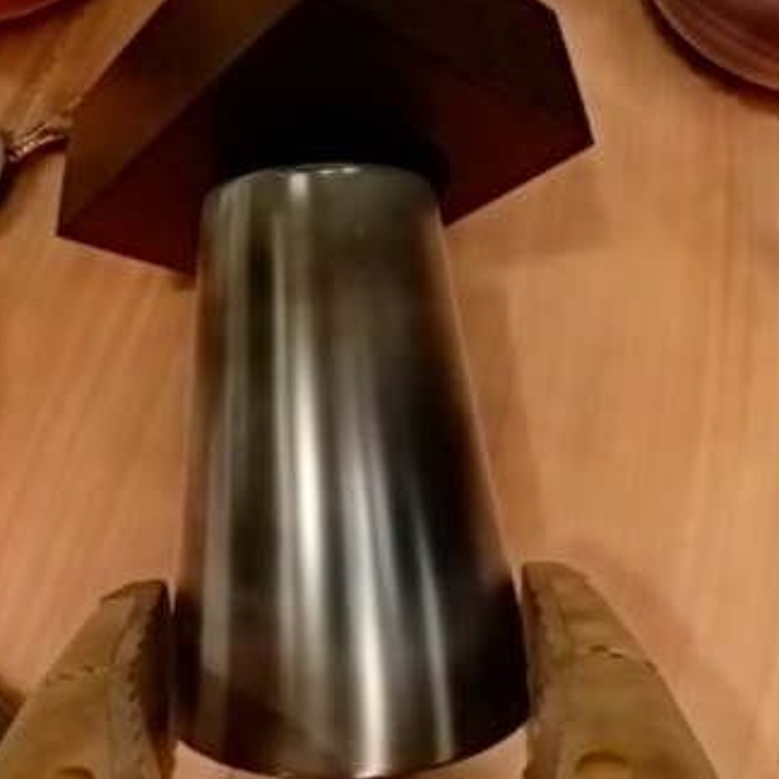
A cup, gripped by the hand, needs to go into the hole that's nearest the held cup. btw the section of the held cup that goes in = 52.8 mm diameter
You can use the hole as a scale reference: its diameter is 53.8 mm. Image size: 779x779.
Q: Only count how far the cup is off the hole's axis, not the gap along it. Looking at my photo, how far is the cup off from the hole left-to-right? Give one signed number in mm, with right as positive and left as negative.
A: -2.8 mm
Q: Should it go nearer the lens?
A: No
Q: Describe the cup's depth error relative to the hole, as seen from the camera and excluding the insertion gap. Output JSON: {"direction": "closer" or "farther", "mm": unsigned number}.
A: {"direction": "closer", "mm": 10.0}
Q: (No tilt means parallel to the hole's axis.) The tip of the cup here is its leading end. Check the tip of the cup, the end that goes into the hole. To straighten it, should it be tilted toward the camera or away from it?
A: Away from it
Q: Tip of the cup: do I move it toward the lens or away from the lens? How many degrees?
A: Away from the lens, 15°
